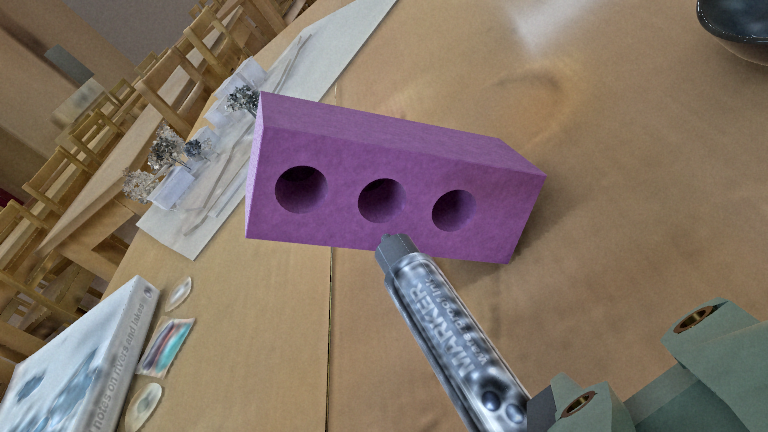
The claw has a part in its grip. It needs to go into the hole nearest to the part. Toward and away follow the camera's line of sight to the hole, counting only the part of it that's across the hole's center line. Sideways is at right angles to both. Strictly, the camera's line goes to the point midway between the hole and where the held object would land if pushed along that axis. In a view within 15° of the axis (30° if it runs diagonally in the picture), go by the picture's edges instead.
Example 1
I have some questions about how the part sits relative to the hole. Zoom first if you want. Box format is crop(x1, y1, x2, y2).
crop(270, 140, 530, 400)
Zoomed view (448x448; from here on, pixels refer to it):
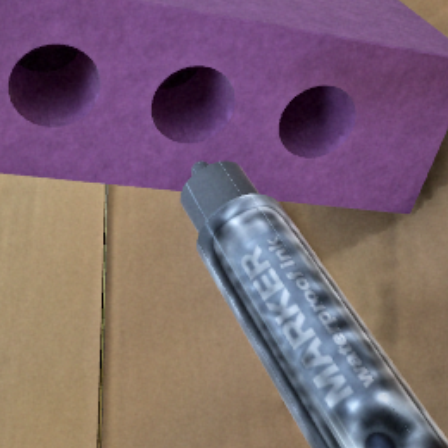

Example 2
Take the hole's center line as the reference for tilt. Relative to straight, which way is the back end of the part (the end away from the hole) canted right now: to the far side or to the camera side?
Far side

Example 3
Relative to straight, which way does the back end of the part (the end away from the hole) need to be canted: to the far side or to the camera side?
Camera side

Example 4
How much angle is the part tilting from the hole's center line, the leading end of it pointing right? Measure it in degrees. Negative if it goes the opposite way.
-6

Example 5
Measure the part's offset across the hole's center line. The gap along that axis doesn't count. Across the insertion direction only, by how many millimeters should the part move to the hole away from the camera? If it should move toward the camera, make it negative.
+3 mm

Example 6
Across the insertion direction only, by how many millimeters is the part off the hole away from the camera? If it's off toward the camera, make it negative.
-3 mm

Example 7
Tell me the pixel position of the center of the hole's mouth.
[193, 105]

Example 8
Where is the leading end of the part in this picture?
[197, 164]

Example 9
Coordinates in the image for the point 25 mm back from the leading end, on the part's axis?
[251, 249]

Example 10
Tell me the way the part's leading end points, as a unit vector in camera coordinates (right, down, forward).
[-0.43, -0.64, 0.64]

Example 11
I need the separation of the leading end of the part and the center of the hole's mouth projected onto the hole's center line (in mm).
28

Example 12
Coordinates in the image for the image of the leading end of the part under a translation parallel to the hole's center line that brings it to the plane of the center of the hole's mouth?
[169, 105]

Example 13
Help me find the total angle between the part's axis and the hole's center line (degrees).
18
